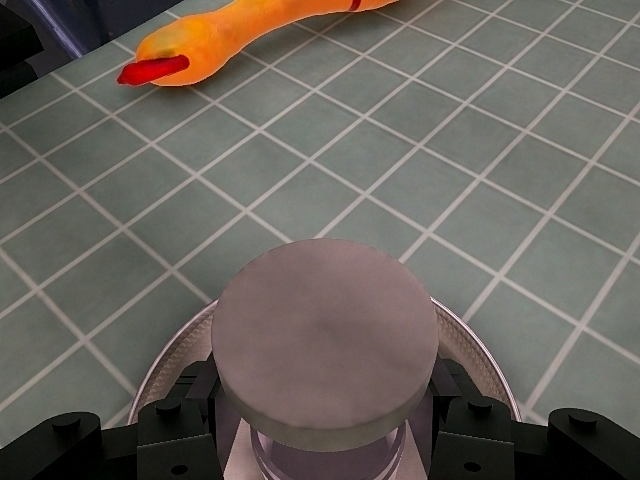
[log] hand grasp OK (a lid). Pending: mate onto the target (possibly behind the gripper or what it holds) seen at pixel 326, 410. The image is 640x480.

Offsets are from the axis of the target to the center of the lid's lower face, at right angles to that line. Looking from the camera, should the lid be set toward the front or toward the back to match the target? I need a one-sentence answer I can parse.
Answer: It should be set toward the front.

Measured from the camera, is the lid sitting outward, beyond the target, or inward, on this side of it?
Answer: Outward

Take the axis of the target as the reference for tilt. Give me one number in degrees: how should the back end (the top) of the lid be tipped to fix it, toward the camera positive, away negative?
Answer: +6°
